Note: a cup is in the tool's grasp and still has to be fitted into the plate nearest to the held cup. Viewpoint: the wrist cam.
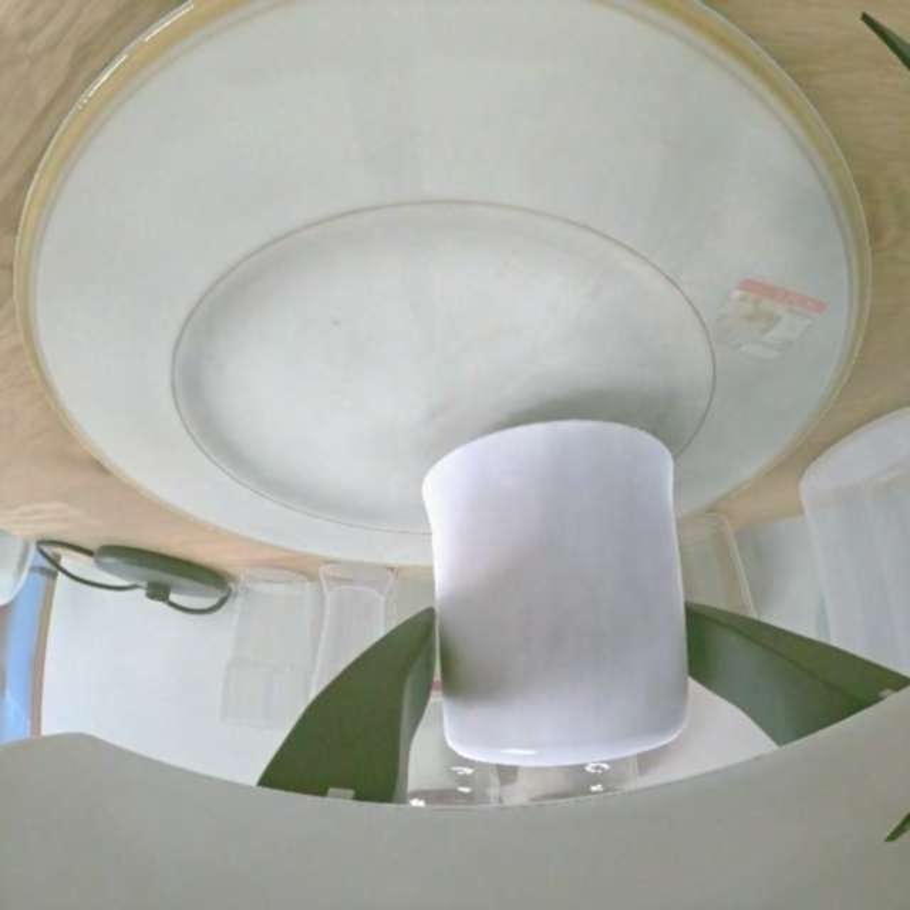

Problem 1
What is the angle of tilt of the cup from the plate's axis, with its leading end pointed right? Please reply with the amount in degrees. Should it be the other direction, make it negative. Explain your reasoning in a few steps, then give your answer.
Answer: Leading end at [549, 488]
50 mm back along its center line: [562, 638]
If it were straight, that would be at [563, 638]
The difference has a component of 1.6 px left
At about 3.29 px/mm, that's 1.6 / 3.29 = 0.5 mm
Its rear end leans asin(0.5 / 50) = 1° that way, so its leading end points right
Final answer: 1

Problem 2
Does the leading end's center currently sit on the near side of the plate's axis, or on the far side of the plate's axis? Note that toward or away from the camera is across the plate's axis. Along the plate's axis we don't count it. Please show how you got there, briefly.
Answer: Leading end at [549, 488], plate at [442, 470]
Gap along the axis ≈ 2.4 mm
Pushed straight in, it lands at [548, 482]
Its miss has a component of 19.2 px to the far side
Scale that way ≈ 1.33 px/mm
Offset = 19.2 / 1.33 = 14.4 mm
Final answer: far side

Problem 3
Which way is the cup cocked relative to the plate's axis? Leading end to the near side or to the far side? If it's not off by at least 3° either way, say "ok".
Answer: ok
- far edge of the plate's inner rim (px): [472, 565]
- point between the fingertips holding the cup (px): [549, 628]
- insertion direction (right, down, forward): [-0.02, -0.88, 0.48]
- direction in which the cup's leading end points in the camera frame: [-0.01, -0.87, 0.49]
